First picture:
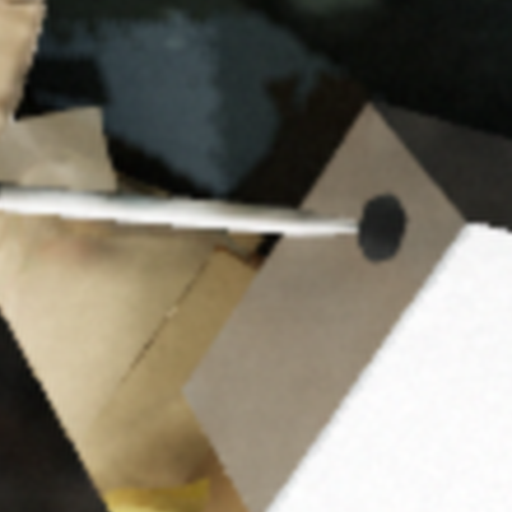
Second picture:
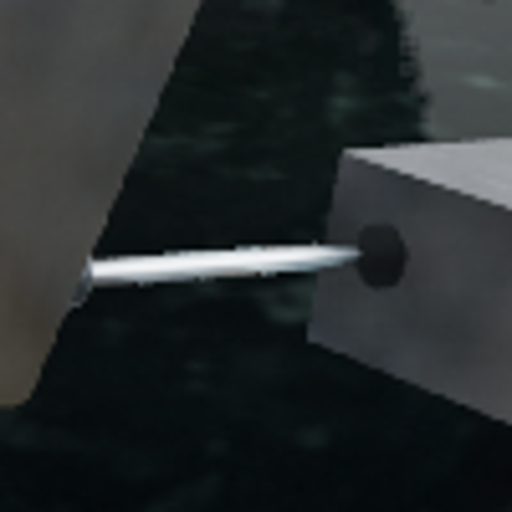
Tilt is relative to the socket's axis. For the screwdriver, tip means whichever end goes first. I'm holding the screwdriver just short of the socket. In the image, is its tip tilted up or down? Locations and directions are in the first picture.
Up
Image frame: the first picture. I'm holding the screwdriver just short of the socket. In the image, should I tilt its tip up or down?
Down
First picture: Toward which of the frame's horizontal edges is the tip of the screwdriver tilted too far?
Toward the top edge
